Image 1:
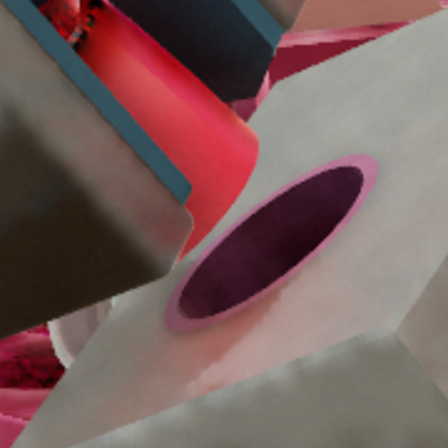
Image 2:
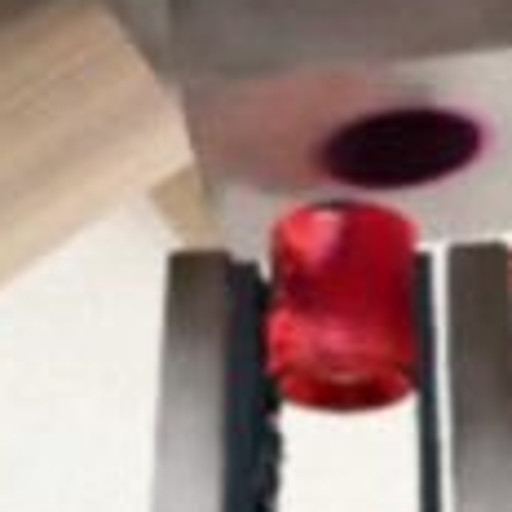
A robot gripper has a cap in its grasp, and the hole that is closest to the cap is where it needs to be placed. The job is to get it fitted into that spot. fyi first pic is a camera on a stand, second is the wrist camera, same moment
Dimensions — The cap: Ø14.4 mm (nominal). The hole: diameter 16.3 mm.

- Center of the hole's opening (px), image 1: [270, 242]
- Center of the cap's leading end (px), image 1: [187, 211]
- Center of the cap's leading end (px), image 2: [343, 235]
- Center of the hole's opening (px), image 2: [401, 151]
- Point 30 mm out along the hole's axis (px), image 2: [447, 441]
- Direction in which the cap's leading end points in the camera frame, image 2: [-0.01, -0.78, 0.63]
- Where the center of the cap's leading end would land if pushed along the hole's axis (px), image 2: [335, 169]
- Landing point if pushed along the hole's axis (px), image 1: [251, 291]
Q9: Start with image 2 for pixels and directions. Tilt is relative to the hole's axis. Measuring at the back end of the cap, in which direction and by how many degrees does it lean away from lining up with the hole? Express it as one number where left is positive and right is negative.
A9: +6.2°
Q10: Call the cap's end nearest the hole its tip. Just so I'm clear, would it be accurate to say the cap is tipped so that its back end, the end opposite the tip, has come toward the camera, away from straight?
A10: Yes
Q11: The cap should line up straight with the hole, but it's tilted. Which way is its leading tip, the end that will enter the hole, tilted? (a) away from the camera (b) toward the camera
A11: a
